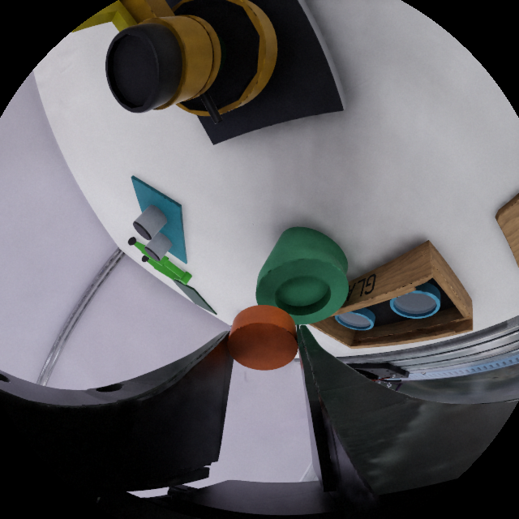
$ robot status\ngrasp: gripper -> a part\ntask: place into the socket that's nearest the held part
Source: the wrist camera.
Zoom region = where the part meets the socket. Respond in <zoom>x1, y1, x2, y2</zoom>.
<zoom>150, 200, 360, 410</zoom>
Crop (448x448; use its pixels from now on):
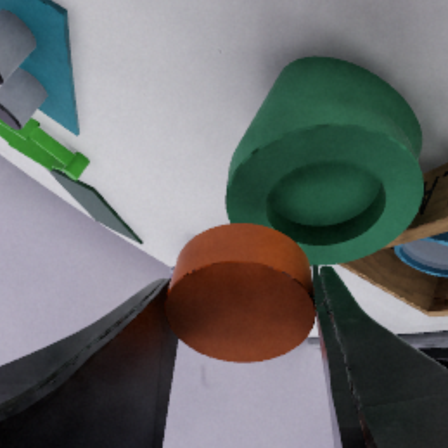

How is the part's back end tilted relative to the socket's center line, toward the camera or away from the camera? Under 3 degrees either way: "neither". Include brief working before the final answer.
If it were straight, the part would be seen about 56° from end-on
It's seen about 42° from end-on
Its back end leans 56 - 42 = 14° toward the camera, so its leading end points away from the camera
=> Toward

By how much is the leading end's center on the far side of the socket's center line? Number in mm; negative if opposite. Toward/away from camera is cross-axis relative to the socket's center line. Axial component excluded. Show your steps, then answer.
Leading end at [242, 277], socket at [326, 207]
Gap along the axis ≈ 27.3 mm
Pushed straight in, it lands at [247, 204]
Its miss has a component of 6.0 px toward the camera
Scale that way ≈ 2.24 px/mm
Offset = 6.0 / 2.24 = 2.7 mm
=> -2.7

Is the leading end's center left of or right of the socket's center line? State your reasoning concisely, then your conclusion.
Leading end at [242, 277], socket at [326, 207]
Gap along the axis ≈ 27.3 mm
Pushed straight in, it lands at [247, 204]
Its miss has a component of 78.8 px left
Scale that way ≈ 3.25 px/mm
Offset = 78.8 / 3.25 = 24.2 mm
=> Left

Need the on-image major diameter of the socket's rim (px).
121 px

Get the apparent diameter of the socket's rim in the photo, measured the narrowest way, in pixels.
83 px

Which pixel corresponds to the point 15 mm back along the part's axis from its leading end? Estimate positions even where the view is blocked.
[239, 318]

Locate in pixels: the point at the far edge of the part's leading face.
[247, 323]

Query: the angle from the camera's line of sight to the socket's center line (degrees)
47 degrees
